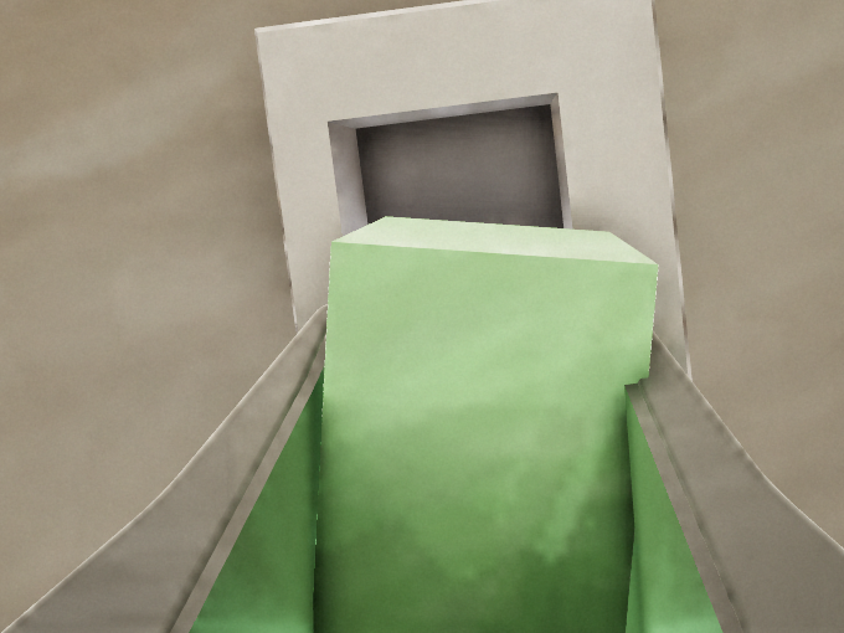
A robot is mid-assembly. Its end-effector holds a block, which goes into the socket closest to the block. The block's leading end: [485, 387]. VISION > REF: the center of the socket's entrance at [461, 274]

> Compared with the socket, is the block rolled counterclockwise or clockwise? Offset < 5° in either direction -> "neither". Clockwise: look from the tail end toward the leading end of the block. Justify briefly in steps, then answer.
Across its leading end, its midline runs from [376, 379] to [596, 395]
Matched to the socket, that would run from [376, 399] to [596, 375]
So it's rolled about 11° clockwise
=> Clockwise
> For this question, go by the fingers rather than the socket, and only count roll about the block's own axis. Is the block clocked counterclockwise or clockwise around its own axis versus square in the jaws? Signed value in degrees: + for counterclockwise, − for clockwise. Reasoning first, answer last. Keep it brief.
Across its leading end, its midline runs from [376, 379] to [596, 395]
Square in the fingers, that would run from [376, 390] to [596, 384]
So it's rolled about 6° clockwise
=> -6
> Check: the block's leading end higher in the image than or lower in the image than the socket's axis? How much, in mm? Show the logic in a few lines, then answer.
Leading end at [485, 387], socket at [461, 274]
Gap along the axis ≈ 3.5 mm
Pushed straight in, it lands at [486, 381]
Its miss has a component of 106.1 px down in the image
Scale that way ≈ 8.22 px/mm
Offset = 106.1 / 8.22 = 12.9 mm
=> Lower, 12.9 mm
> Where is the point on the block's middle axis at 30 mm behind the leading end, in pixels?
[479, 464]
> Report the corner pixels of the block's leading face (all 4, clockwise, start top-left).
[385, 216], [609, 231], [583, 553], [367, 535]
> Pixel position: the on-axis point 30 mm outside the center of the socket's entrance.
[445, 310]
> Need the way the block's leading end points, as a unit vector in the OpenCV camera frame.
[0.05, -0.11, 0.99]
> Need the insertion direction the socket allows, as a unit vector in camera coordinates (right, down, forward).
[0.06, -0.11, 0.99]
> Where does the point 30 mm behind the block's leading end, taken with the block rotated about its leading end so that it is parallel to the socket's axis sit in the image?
[477, 462]
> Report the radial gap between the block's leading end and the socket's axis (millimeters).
13.2 mm
